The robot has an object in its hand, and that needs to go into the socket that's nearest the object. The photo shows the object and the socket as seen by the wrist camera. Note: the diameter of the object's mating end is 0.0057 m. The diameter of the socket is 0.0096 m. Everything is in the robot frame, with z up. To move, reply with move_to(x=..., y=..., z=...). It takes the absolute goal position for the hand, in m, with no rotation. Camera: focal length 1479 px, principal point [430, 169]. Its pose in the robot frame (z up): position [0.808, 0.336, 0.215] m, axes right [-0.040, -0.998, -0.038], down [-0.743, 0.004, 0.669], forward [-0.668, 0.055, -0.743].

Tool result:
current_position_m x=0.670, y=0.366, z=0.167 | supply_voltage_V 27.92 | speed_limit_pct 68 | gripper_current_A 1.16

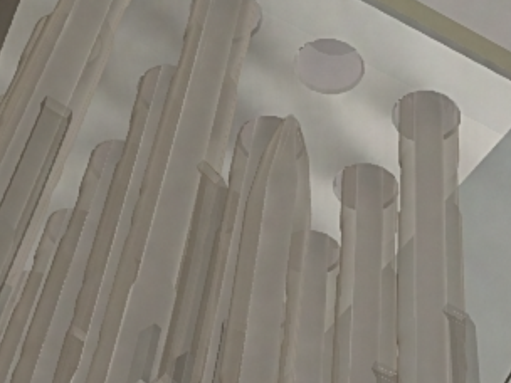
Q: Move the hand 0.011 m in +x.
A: move_to(x=0.681, y=0.366, z=0.167)
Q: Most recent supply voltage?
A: 27.92 V
